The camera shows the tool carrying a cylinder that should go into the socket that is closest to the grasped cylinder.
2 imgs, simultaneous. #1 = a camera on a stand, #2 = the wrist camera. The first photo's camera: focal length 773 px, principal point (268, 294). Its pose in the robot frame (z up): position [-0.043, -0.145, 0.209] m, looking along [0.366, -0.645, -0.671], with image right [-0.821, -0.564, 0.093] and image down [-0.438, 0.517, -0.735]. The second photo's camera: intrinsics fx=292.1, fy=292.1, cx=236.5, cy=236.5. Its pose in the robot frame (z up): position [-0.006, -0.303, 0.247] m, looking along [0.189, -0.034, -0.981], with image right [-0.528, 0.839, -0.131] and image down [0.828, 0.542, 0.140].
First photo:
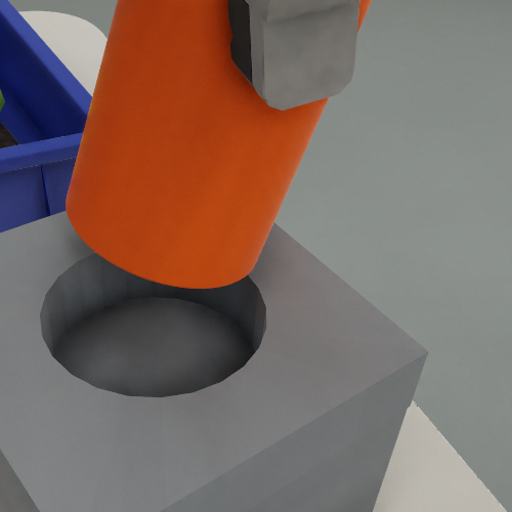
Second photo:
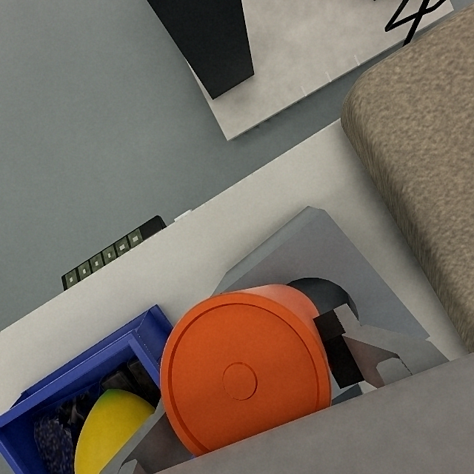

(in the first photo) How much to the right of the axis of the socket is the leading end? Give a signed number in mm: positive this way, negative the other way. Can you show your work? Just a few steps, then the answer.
Leading end at (164, 227), socket at (155, 311)
Gap along the axis ≈ 9.7 mm
Pushed straight in, it lands at (164, 257)
Its miss has a component of 8.3 px to the right
Scale that way ≈ 4.12 px/mm
Offset = 8.3 / 4.12 = 2.0 mm
So: 2.0
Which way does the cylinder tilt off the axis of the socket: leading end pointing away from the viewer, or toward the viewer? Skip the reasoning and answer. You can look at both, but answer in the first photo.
Toward
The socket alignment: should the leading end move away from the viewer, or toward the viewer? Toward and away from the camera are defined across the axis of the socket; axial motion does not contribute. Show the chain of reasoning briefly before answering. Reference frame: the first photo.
The first photo: leading end at (164, 227), socket at (155, 311)
The second photo: leading end at (277, 328), socket at (311, 321)
Let g be the gap along the axis, d the offset away from the first photo's camera, and s the offset to the right in the first photo
s ≈ 2.0 mm
In the first photo it looks 20.5 mm out along the axis: 0.72 g + 0.69 d - 0.01 s = 20.5
In the second photo it looks -19.0 mm across the axis (right is positive): -0.99 d + 0.15 s = -19.0
Solving: g = 9.8 mm, d = 19.5 mm
So: Toward
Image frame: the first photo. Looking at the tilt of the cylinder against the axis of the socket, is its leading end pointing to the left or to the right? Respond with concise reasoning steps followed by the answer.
Leading end at (164, 227)
30 mm back along its center line: (202, 119)
If it were straight, that would be at (164, 119)
The difference has a component of 37.8 px to the right
At about 4.52 px/mm, that's 37.8 / 4.52 = 8.4 mm
Its back end leans asin(8.4 / 30) = 16° that way, so its leading end points to the left
So: Left
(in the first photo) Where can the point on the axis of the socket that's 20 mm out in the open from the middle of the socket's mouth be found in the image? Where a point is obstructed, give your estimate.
(155, 244)
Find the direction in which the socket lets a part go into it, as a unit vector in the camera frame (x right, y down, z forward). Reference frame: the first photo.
[-0.09, 0.74, 0.67]
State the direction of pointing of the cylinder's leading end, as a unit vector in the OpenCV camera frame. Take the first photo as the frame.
[-0.36, 0.76, 0.54]
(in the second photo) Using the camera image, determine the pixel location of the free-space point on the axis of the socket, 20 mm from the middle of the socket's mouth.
(316, 337)
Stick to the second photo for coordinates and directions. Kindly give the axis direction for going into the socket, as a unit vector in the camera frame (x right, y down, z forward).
[0.13, -0.14, 0.98]
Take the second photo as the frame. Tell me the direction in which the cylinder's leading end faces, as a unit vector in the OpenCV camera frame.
[0.25, 0.13, 0.96]
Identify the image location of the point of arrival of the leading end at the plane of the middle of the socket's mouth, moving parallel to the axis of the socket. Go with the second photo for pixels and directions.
(277, 320)
